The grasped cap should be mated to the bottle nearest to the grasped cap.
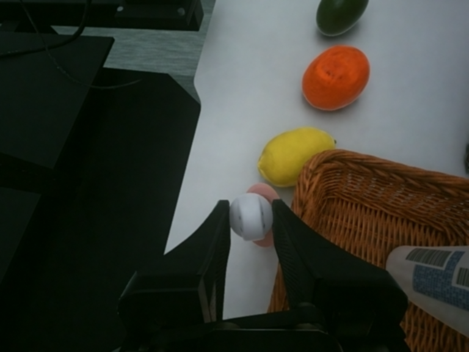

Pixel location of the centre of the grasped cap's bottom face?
[250, 214]
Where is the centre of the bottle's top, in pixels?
[263, 205]
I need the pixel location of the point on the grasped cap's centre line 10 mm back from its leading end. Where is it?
[251, 219]
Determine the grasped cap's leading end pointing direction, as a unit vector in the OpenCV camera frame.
[0.01, -0.09, 1.00]
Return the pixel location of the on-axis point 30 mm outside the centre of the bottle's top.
[264, 198]
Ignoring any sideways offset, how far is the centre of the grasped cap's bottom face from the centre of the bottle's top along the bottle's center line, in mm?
Hard to tell from nearly end-on: probably 0 to 14 mm. A look from the side would settle it.
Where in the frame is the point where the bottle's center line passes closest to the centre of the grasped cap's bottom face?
[263, 204]
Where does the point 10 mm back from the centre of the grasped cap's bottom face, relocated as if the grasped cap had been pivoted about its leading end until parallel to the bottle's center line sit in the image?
[249, 212]
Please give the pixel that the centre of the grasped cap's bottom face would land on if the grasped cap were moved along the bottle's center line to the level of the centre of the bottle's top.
[250, 215]
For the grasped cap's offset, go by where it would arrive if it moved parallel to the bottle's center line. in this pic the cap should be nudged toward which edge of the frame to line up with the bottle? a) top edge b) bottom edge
a
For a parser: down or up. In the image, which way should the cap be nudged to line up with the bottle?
up
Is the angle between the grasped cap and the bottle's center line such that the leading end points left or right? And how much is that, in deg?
5 degrees left
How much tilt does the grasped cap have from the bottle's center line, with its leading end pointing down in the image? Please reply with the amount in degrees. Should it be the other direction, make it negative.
-22
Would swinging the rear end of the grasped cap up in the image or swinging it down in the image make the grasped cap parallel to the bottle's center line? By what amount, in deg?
22 degrees up
